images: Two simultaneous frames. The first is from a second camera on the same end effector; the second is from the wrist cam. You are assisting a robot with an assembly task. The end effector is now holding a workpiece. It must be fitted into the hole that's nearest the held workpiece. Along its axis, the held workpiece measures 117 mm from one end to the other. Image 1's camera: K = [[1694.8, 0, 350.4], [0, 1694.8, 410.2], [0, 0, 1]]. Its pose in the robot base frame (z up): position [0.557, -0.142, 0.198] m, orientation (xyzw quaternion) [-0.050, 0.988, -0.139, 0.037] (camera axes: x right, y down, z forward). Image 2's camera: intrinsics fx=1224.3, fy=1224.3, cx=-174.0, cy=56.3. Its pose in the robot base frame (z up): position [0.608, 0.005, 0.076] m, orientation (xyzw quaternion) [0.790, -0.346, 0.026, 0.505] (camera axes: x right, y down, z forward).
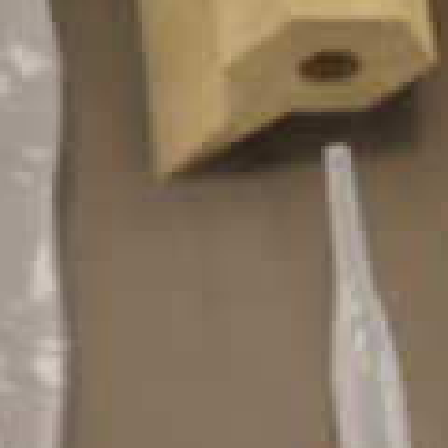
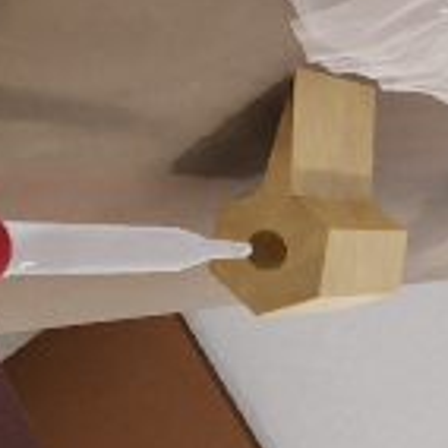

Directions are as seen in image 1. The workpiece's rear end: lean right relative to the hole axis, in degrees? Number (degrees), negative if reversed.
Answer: 0
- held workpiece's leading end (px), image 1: (336, 149)
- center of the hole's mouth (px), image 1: (330, 67)
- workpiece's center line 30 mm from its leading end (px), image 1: (369, 405)
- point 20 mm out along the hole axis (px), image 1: (351, 229)
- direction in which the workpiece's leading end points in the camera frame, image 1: [-0.12, -0.95, 0.28]
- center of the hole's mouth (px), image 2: (266, 250)
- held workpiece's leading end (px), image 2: (244, 249)
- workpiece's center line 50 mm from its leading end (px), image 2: (98, 248)
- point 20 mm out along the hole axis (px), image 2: (217, 250)
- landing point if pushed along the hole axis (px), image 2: (268, 249)
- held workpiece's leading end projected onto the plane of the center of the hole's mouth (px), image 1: (326, 67)

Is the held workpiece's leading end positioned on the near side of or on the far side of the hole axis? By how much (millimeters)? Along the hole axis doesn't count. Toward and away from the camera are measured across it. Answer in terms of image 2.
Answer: near side, 0.5 mm
